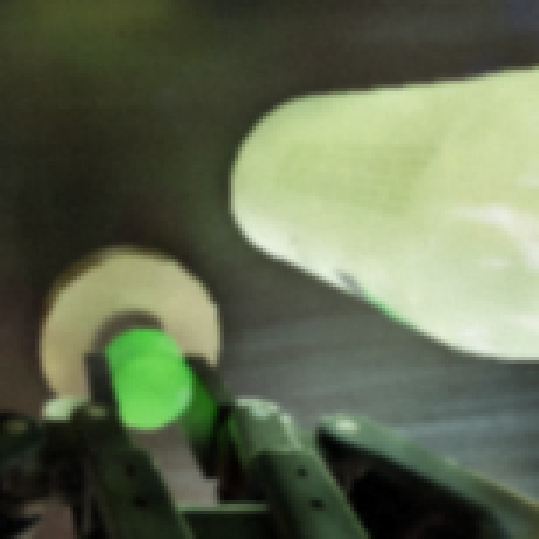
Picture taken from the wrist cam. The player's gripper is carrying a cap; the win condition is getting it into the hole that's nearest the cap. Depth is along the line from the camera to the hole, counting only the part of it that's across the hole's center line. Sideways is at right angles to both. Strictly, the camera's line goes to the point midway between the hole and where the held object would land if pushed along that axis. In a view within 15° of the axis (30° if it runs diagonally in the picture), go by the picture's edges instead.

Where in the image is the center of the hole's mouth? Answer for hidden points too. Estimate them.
(130, 348)
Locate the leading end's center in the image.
(139, 365)
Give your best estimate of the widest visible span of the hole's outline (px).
81 px
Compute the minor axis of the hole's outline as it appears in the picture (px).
74 px
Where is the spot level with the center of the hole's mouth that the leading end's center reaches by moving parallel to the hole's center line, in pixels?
(133, 352)
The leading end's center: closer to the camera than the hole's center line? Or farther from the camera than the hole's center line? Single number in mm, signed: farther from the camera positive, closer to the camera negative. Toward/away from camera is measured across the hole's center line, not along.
1.6
